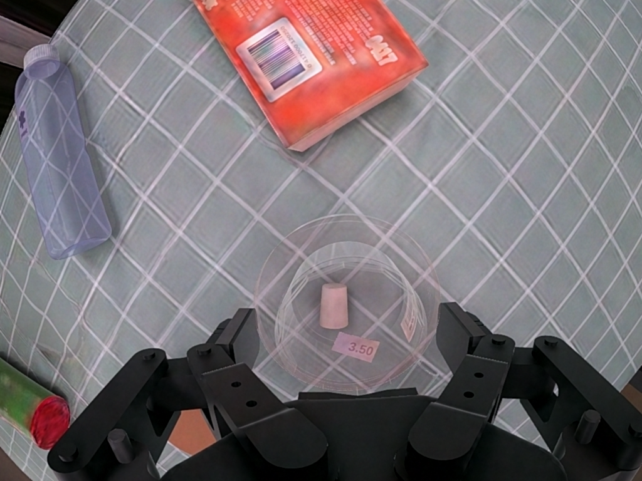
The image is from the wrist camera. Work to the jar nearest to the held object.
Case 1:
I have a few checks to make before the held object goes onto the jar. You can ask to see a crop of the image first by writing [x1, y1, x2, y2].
[200, 100, 570, 470]
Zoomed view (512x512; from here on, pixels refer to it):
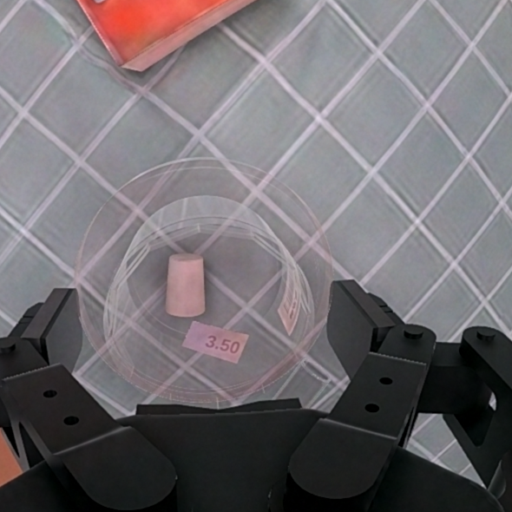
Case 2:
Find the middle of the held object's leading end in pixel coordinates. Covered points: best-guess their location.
[203, 283]
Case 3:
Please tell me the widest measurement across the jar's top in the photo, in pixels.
201 px
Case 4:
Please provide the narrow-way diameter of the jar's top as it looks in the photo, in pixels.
178 px
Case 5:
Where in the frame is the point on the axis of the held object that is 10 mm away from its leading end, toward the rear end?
[205, 294]
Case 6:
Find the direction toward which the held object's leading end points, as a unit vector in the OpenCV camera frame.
[0.04, -0.16, 0.99]
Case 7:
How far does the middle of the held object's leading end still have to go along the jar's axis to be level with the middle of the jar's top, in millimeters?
10.4 mm
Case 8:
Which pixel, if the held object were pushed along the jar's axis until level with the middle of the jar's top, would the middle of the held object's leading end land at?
[202, 272]
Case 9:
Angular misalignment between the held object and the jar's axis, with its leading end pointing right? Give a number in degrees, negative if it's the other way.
0
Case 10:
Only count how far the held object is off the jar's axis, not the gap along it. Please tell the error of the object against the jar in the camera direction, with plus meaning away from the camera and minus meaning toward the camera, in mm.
-21.9 mm
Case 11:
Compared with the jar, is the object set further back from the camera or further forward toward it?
Further forward
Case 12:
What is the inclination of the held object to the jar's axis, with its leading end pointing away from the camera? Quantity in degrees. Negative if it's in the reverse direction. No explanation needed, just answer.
0
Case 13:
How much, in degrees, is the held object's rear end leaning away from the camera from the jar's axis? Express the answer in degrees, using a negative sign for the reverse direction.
0
